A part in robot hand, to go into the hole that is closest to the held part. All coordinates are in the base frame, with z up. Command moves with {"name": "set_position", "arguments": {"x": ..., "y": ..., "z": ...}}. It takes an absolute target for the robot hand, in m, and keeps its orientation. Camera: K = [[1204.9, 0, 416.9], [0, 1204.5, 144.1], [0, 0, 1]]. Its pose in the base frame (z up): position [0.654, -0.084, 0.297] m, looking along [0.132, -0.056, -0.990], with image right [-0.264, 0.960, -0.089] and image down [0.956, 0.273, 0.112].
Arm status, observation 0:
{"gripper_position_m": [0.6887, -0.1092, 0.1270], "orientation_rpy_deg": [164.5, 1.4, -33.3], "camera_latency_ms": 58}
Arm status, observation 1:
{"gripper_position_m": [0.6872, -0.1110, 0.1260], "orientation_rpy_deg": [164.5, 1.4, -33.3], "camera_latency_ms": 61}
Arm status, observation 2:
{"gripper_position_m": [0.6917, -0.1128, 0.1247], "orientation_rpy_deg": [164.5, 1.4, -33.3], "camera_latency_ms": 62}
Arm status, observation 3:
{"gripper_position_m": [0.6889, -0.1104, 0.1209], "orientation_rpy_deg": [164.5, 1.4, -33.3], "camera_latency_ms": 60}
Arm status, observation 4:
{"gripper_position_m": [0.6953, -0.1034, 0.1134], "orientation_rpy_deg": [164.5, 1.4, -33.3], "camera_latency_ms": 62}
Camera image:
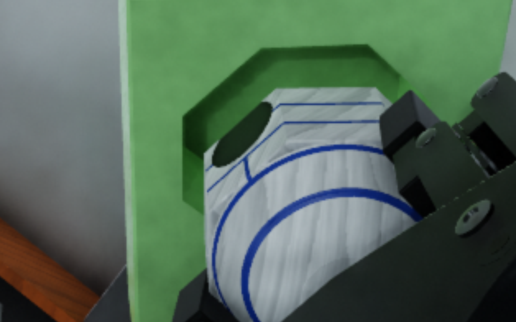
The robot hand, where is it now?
[0.6953, -0.1034, 0.1134]
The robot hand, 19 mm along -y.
{"name": "set_position", "arguments": {"x": 0.6953, "y": -0.1224, "z": 0.1134}}
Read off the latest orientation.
[164.5, 1.4, -33.3]
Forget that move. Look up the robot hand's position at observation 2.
[0.6917, -0.1128, 0.1247]
